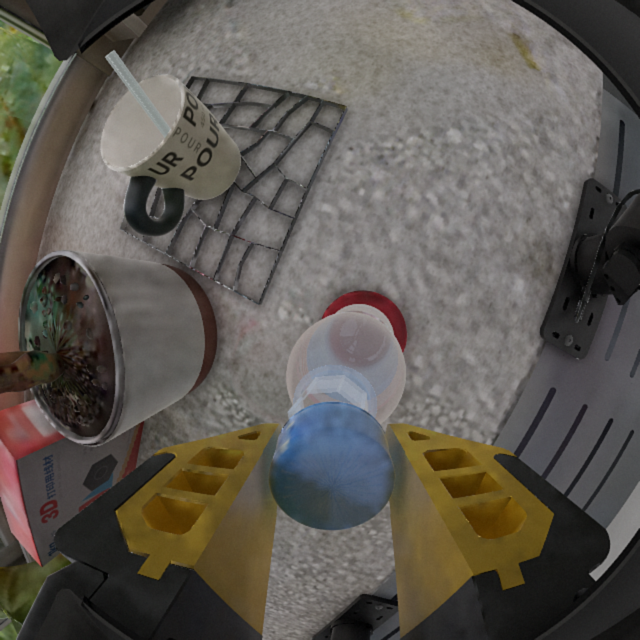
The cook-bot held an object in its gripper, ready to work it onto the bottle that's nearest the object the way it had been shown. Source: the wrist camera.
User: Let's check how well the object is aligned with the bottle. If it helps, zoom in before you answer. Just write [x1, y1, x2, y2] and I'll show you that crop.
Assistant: [270, 360, 440, 530]
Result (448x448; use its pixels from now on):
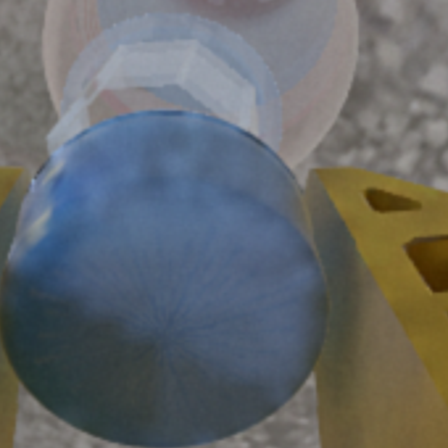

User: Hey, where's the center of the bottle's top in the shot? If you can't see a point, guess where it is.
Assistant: [150, 173]

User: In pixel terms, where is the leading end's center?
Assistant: [164, 240]

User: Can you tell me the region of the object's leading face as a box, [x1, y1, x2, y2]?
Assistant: [20, 105, 309, 356]

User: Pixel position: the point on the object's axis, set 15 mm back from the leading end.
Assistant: [163, 312]

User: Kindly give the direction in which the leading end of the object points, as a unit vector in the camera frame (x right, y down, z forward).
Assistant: [0.04, -0.07, 1.00]

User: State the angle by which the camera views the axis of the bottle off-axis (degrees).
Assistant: 25°

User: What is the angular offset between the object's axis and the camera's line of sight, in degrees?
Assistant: 28°

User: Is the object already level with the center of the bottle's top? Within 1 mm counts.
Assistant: No

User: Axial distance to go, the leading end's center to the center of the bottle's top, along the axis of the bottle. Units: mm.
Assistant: 10.4 mm

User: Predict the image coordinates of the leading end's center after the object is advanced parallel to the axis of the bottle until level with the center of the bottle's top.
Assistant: [176, 201]

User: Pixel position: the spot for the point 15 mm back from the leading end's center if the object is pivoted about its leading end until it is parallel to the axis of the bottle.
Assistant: [141, 312]

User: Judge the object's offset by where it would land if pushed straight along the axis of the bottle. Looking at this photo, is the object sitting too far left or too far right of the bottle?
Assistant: It's sitting too far right.

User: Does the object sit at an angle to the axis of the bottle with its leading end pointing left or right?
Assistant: Left

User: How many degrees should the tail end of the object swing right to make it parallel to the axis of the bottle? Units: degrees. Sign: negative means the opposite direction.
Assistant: -7

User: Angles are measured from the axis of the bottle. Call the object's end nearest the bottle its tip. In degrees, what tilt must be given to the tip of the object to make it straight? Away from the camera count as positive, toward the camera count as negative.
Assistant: -3°

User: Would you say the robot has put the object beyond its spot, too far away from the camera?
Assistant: Yes

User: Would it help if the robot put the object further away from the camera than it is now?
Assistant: No
